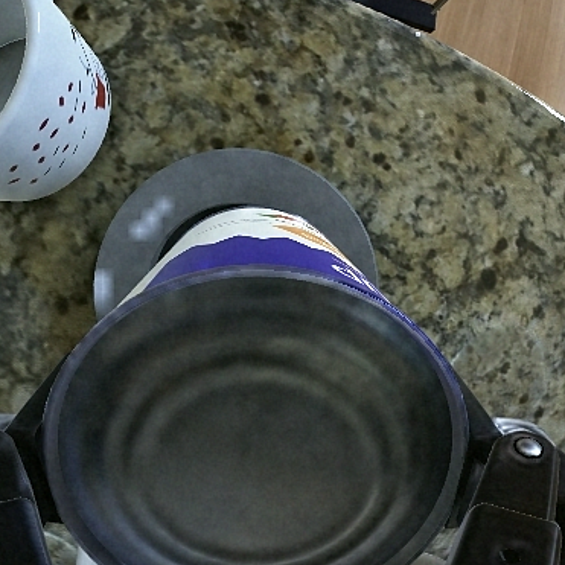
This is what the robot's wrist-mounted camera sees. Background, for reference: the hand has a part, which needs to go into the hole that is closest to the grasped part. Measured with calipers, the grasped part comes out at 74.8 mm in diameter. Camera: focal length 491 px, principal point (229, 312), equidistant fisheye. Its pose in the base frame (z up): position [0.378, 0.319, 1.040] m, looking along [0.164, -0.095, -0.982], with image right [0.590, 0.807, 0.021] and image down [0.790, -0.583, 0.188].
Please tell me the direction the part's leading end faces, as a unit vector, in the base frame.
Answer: [-0.05, 0.11, -0.99]

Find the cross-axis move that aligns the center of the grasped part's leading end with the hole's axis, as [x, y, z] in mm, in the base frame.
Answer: [-2.7, -4.4, 0.0]

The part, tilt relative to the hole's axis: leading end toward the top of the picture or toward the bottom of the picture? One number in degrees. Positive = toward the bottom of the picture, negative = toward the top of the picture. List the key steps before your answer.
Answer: Leading end at (253, 305)
50 mm back along its center line: (254, 354)
If it were straight, that would be at (266, 336)
The difference has a component of 18.1 px toward the bottom of the picture
At about 3.47 px/mm, that's 18.1 / 3.47 = 5.2 mm
Its rear end leans asin(5.2 / 50) = 6° that way, so its leading end points toward the top of the picture
Final answer: -6

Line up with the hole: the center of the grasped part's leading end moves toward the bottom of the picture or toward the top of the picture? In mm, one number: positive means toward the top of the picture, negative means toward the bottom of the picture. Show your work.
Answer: Leading end at (253, 305), hole at (237, 295)
Gap along the axis ≈ 26.2 mm
Pushed straight in, it lands at (249, 294)
Its miss has a component of 0.9 px toward the top of the picture
Scale that way ≈ 2.3 px/mm
Offset = 0.9 / 2.3 = 0.4 mm
Final answer: -0.4

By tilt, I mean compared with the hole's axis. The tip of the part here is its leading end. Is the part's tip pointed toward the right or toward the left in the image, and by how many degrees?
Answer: Toward the right, 4°

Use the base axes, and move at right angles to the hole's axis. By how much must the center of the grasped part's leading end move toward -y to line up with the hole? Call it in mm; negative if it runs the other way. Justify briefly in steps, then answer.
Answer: Move to the right ≈ -5.1 mm, along [0.59, 0.81, 0.00]
Move toward the bottom of the picture ≈ 0.4 mm, along [0.81, -0.59, 0.00]
y: -5.1 × 0.81 + 0.4 × -0.59 = -4.4 mm
Final answer: 4.4

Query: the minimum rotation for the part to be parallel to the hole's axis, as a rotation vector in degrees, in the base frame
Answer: [-6, -3, 0]
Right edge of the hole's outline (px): (328, 295)
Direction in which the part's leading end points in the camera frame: [0.04, -0.29, 0.96]
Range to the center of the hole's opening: 21.1 cm
